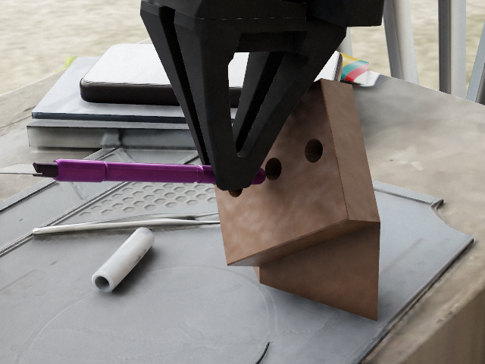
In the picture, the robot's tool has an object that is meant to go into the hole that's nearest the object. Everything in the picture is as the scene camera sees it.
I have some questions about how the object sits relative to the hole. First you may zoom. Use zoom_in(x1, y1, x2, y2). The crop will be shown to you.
zoom_in(220, 130, 320, 230)
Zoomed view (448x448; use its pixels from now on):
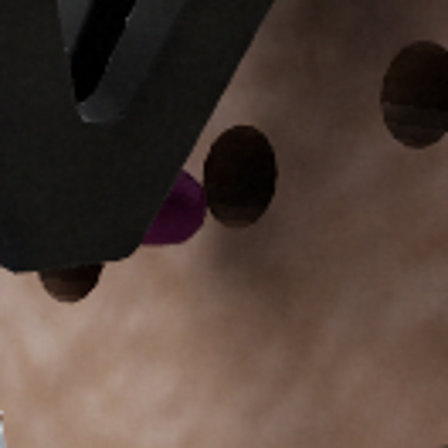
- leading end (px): x=190, y=206
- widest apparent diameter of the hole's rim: 105 px
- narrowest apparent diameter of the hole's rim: 74 px
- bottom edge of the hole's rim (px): x=233, y=229
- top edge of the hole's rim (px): x=245, y=124
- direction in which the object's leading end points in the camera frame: [0.82, 0.02, 0.57]
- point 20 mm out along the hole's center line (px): x=85, y=158
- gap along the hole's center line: 0.29 cm
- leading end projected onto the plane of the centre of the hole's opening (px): x=212, y=209
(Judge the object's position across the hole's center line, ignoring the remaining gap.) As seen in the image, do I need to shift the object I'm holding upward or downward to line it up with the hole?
upward
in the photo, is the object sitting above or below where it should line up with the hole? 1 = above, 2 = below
2
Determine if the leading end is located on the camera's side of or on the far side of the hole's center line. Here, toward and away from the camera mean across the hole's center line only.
far side
